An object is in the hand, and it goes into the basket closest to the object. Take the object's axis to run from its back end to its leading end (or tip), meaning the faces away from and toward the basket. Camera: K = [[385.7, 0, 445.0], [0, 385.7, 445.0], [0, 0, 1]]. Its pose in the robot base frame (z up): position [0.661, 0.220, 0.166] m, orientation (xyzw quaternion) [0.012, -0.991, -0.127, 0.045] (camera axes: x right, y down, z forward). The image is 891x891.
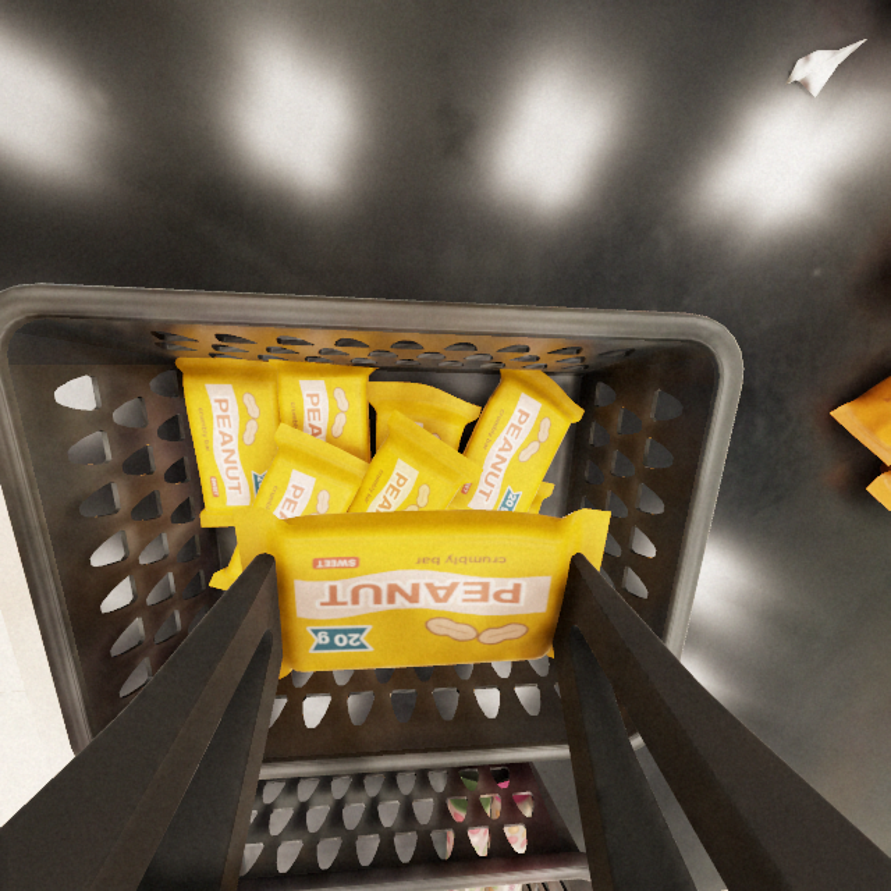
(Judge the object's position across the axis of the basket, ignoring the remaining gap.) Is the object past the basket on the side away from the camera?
No
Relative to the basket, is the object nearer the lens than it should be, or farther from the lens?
Nearer
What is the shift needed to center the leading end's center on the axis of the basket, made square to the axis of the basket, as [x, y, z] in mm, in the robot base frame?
[8.9, 17.6, 0.0]
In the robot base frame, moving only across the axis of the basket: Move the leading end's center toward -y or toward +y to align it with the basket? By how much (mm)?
+y, 17.6 mm
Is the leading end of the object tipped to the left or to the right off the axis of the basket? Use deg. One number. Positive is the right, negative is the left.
-1
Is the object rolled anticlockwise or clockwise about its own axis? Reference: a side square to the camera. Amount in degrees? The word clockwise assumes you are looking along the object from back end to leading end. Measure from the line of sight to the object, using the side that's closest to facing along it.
Clockwise, 5°
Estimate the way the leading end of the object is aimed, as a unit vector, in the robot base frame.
[0.02, -0.07, -1.00]
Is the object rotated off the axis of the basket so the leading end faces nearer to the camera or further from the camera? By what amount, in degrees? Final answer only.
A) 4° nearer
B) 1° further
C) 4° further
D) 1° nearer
A
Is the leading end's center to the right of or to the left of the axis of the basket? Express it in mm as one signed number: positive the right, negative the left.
8.6
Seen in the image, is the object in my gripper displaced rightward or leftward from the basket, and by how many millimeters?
Rightward, 8.6 mm
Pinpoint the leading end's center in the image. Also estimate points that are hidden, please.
(424, 572)
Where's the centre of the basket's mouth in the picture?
(390, 575)
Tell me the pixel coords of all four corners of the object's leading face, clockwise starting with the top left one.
(296, 508), (546, 505), (530, 624), (308, 634)
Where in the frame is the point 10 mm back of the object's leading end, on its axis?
(426, 603)
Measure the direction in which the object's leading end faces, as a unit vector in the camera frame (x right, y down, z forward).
[-0.10, -0.32, 0.94]
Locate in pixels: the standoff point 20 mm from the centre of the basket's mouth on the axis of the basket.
(386, 622)
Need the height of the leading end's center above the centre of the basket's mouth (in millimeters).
25.9 mm
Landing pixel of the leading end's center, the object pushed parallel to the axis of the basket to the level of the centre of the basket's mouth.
(421, 521)
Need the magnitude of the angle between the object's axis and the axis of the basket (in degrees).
4°
